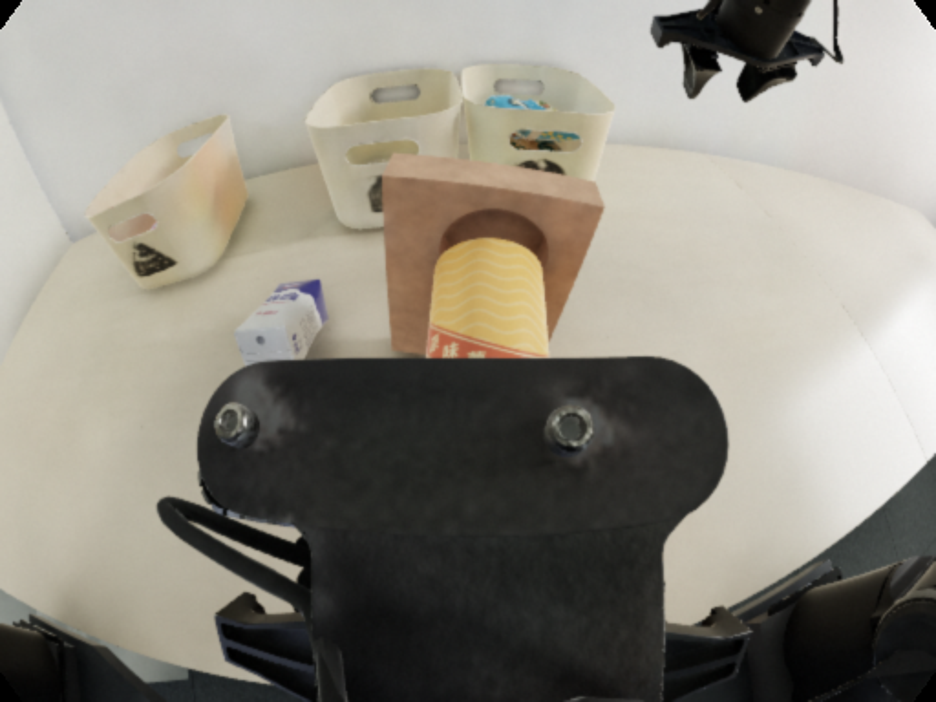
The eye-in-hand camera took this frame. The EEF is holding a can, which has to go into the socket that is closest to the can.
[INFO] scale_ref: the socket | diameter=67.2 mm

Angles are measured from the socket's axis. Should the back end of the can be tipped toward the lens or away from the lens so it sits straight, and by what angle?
Toward the lens, 9°
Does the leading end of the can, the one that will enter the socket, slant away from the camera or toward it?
toward
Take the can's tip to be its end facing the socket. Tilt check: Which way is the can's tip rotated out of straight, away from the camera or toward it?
The tip is rotated 9° toward the camera.
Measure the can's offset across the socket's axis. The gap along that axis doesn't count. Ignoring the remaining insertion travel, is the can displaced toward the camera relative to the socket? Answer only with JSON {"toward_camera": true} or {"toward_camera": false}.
{"toward_camera": false}
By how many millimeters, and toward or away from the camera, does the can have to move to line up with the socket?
9.9 mm toward the camera.
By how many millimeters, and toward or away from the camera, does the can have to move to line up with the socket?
9.9 mm toward the camera.
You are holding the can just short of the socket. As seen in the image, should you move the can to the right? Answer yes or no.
Yes
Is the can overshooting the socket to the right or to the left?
left
